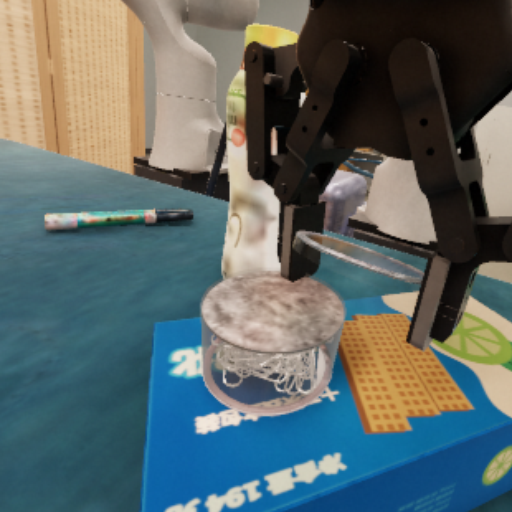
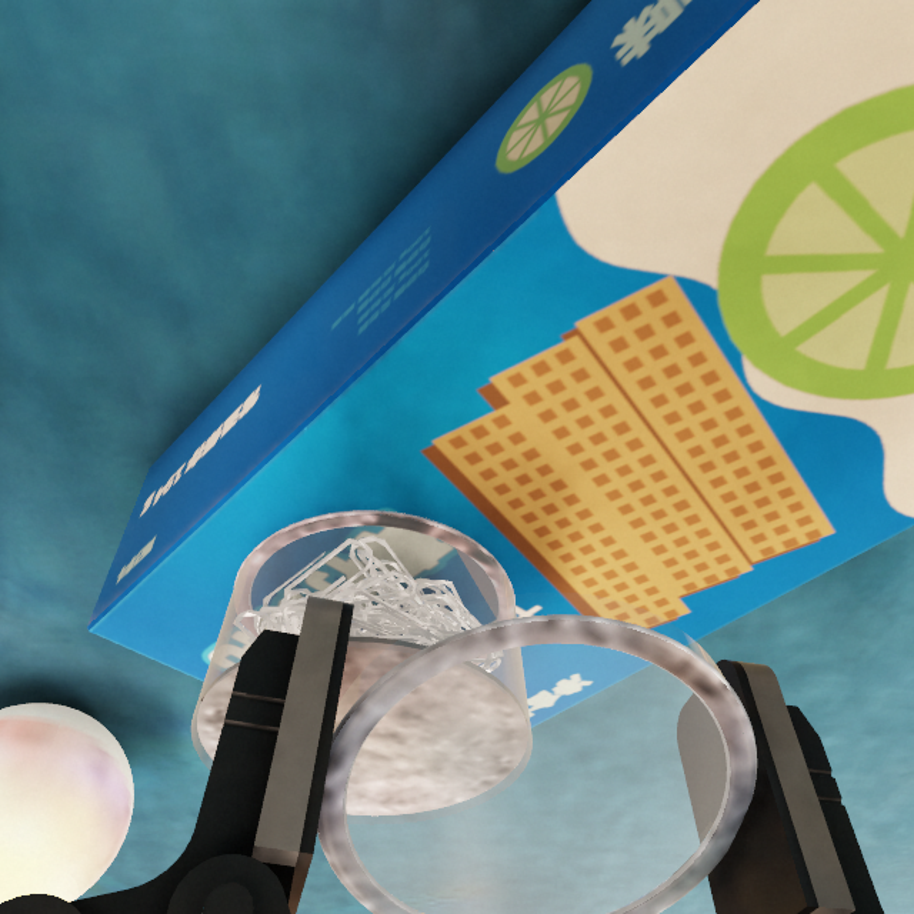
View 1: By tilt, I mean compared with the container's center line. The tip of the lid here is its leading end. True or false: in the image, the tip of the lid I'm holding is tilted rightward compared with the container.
False
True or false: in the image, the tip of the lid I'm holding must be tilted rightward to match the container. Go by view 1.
True
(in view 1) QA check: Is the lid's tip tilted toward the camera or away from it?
The tip is tilted 15° toward the camera.
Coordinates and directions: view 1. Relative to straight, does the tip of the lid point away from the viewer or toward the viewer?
toward
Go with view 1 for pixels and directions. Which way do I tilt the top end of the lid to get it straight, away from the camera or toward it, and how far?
Toward the camera, 15 degrees
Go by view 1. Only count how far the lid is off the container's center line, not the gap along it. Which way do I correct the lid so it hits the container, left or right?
left
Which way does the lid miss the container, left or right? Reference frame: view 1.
right
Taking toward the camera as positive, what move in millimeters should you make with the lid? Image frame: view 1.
10.1 mm
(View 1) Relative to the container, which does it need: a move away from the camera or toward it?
toward
